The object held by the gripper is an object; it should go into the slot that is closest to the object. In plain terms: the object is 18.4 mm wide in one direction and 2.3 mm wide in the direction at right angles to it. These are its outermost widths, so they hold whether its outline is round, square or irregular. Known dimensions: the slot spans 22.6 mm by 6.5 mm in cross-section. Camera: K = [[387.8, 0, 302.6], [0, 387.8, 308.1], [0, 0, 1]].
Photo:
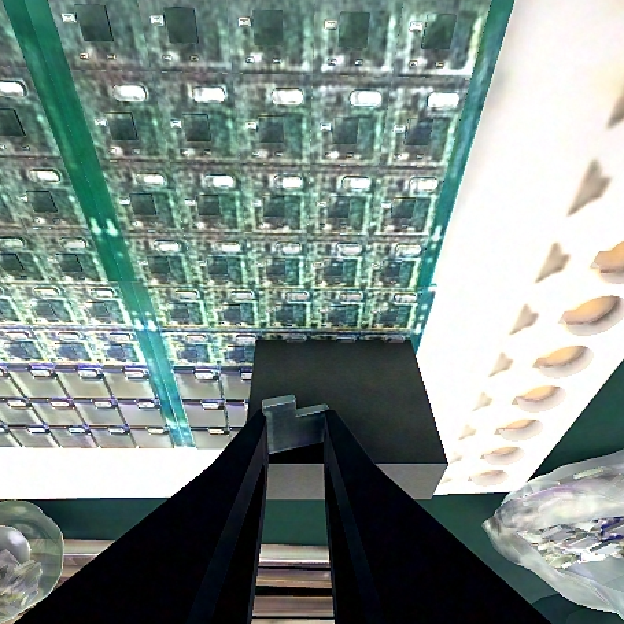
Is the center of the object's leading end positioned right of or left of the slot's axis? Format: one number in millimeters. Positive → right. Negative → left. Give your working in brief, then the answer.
Leading end at (296, 445), slot at (308, 444)
Gap along the axis ≈ 3.7 mm
Pushed straight in, it lands at (296, 451)
Its miss has a component of 11.9 px left
Scale that way ≈ 3.26 px/mm
Offset = 11.9 / 3.26 = 3.7 mm
Final answer: -3.7
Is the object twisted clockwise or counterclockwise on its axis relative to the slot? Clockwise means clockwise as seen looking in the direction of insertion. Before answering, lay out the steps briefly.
Across its leading end, its midline runs from (265, 452) to (325, 438)
Matched to the slot, that would run from (265, 445) to (327, 445)
So it's rolled about 15° counterclockwise
Final answer: Counterclockwise
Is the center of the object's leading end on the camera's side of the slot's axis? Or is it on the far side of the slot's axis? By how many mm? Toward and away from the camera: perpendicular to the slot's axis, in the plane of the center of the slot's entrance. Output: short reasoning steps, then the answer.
Leading end at (296, 445), slot at (308, 444)
Gap along the axis ≈ 3.7 mm
Pushed straight in, it lands at (296, 451)
Its miss has a component of 7.6 px towards the camera
Scale that way ≈ 3.02 px/mm
Offset = 7.6 / 3.02 = 2.5 mm
Final answer: 2.5 mm to the camera's side
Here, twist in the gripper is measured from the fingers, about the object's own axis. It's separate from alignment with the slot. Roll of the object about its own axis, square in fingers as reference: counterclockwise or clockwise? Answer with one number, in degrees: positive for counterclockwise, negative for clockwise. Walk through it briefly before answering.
Across its leading end, its midline runs from (265, 452) to (325, 438)
Square in the fingers, that would run from (265, 444) to (327, 445)
So it's rolled about 15° counterclockwise
Final answer: 15
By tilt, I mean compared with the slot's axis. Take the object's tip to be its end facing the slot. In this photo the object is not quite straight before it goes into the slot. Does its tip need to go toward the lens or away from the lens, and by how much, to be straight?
Away from the lens, 8°
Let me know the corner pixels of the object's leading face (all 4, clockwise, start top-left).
(265, 448), (324, 435), (327, 441), (266, 455)
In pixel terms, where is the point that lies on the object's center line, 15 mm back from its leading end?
(296, 410)
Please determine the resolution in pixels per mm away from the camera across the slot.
3.0
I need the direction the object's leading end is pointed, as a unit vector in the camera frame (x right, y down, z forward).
[-0.01, 0.84, 0.55]
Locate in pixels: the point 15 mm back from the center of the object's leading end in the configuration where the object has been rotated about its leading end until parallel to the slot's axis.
(296, 416)
